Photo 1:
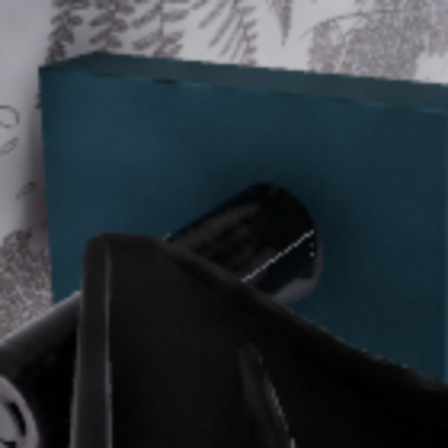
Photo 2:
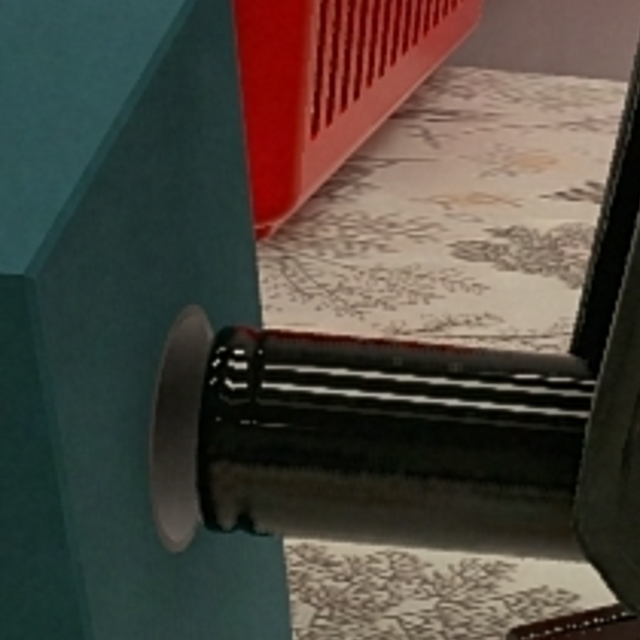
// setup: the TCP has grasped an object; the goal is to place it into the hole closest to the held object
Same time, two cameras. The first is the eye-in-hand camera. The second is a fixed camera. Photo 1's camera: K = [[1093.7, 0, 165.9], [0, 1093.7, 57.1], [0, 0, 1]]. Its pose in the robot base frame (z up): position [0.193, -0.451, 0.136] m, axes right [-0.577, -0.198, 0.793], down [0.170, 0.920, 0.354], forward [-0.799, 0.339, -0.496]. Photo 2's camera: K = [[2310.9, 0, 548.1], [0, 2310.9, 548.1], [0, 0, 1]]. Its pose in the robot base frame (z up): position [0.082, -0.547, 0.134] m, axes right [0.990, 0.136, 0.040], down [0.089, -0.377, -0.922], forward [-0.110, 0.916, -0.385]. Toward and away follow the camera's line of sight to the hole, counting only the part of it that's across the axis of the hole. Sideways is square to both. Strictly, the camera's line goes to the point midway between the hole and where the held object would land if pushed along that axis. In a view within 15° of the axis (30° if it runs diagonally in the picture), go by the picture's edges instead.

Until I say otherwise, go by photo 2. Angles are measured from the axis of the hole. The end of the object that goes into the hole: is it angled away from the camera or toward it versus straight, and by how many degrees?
Toward the camera, 9°
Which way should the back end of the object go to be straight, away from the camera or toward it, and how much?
Toward the camera, 9 degrees.
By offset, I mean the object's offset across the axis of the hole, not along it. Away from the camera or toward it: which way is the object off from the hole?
toward
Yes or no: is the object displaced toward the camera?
Yes
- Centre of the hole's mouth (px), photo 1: [268, 244]
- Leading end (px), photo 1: [278, 227]
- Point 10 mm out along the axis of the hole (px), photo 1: [240, 261]
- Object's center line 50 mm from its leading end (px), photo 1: [85, 359]
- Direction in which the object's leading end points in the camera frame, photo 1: [0.64, -0.28, 0.71]
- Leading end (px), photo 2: [207, 427]
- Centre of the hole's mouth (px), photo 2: [185, 429]
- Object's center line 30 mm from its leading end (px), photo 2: [545, 457]
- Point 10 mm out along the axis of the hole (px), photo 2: [292, 438]
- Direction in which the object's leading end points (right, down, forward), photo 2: [-1.00, -0.09, -0.04]
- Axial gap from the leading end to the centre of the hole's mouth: 3.9 mm
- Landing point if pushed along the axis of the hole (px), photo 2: [165, 424]
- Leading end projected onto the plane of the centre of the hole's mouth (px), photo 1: [288, 221]
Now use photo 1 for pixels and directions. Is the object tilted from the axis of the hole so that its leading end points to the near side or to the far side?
Near side
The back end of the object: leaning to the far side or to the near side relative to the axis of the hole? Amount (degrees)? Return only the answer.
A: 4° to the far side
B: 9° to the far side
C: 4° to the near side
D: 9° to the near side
B
